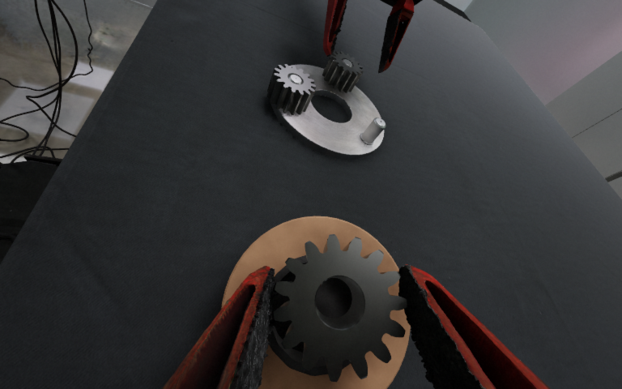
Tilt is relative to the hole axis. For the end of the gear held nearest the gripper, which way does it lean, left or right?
left
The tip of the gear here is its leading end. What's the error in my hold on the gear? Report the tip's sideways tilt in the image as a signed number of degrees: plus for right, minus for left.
6.7°
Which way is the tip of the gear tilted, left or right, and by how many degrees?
Right, 6.7 degrees
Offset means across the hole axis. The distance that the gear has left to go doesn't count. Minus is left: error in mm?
3.6 mm
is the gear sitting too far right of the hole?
yes
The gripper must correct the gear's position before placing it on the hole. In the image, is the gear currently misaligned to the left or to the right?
To the right
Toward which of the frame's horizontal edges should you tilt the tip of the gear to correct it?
Toward the top edge
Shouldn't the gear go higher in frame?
No
